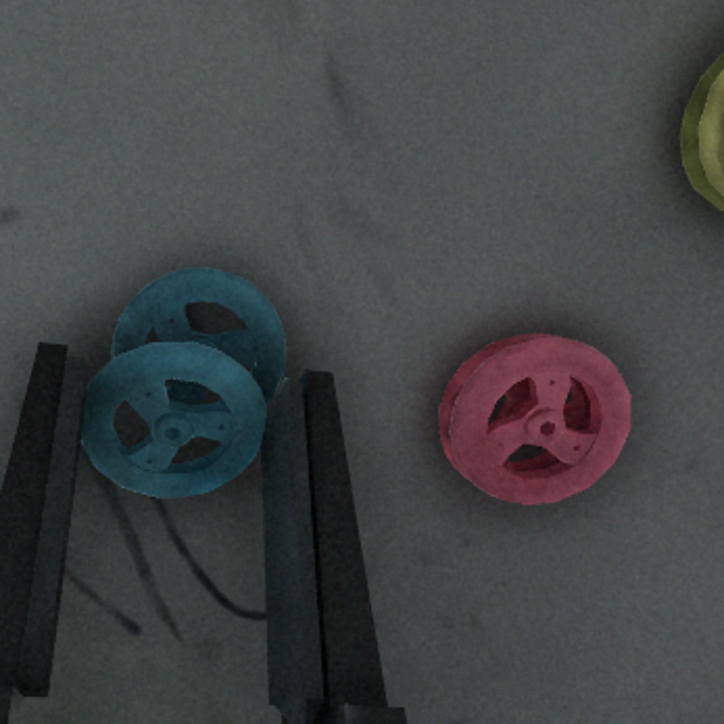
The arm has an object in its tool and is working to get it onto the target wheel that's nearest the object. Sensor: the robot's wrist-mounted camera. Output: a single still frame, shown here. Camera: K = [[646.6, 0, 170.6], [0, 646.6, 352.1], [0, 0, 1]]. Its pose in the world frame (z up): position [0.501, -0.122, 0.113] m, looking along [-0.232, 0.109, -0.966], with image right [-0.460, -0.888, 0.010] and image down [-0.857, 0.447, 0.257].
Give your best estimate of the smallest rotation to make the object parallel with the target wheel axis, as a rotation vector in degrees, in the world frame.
[7, 16, 0]
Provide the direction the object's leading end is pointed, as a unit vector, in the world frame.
[0.27, -0.12, -0.95]
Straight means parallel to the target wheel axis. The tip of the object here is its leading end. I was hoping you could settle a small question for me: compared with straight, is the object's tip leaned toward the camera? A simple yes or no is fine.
Yes
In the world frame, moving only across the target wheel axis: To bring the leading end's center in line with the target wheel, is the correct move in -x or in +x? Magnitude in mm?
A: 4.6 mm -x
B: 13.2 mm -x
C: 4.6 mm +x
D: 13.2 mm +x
C
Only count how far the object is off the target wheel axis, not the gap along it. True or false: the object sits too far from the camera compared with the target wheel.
True
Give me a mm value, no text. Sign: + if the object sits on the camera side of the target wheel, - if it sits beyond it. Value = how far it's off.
-7.2
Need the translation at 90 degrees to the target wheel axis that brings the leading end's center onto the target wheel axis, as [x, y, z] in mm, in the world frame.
[4.6, -8.0, 0.0]
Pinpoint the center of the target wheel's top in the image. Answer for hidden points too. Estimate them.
x=200, y=358
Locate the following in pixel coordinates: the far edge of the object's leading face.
x=180, y=481
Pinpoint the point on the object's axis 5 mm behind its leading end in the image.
x=172, y=434
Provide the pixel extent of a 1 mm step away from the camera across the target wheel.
5.6
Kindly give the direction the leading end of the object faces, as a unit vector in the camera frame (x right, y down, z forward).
[-0.03, -0.53, 0.85]
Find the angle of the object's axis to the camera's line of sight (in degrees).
38°
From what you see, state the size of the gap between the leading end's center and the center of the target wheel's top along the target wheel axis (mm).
6.6 mm
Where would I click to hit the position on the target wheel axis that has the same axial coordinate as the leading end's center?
x=202, y=369
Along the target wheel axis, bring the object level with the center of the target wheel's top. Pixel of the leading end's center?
x=171, y=401
